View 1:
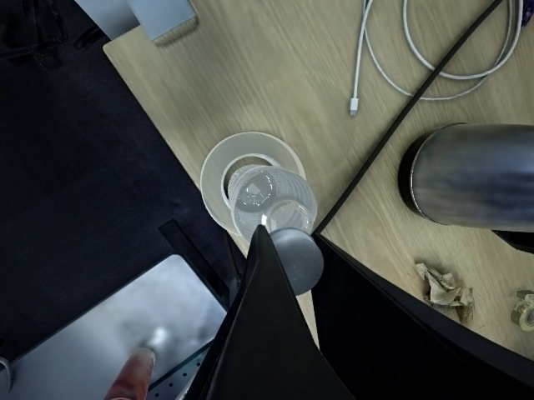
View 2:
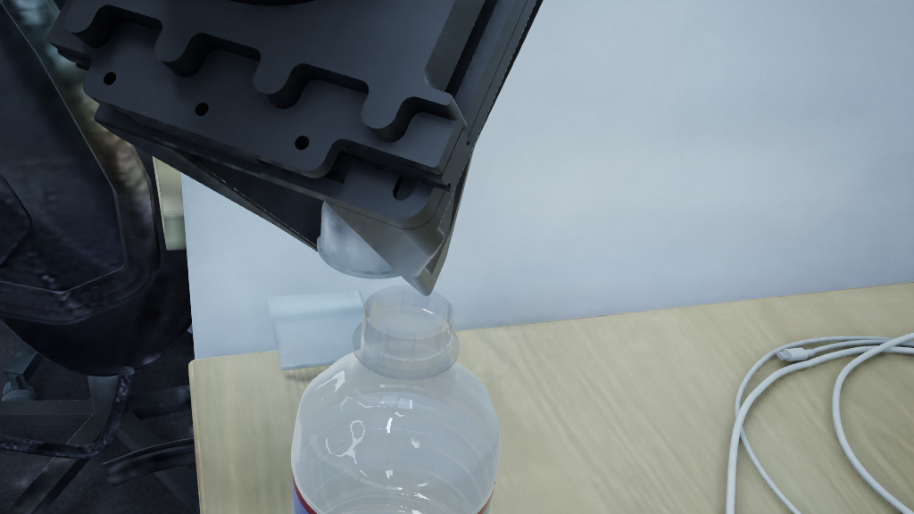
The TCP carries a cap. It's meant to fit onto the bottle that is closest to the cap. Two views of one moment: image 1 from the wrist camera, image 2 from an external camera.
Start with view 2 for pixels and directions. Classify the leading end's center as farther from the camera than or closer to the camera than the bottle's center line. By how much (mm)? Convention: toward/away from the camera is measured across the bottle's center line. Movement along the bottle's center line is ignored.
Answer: closer, 5.0 mm
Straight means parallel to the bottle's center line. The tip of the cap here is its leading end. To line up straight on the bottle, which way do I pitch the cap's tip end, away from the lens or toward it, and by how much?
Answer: Toward the lens, 2°
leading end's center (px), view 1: x=286, y=256
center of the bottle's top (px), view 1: x=292, y=225
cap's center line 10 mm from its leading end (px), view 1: x=293, y=266
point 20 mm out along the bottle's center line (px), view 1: x=304, y=237
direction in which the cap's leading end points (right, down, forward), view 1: [-0.18, -0.19, 0.97]
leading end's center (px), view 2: x=373, y=246
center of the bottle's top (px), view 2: x=409, y=310
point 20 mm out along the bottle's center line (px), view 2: x=414, y=249
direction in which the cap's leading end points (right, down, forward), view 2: [-0.09, 0.82, 0.57]
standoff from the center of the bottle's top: 23.1 mm
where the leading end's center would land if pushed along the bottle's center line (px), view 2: x=369, y=318
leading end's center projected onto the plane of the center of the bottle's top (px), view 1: x=276, y=240
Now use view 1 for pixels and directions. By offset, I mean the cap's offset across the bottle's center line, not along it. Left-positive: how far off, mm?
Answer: 9.0 mm
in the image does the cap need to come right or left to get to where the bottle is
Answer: right
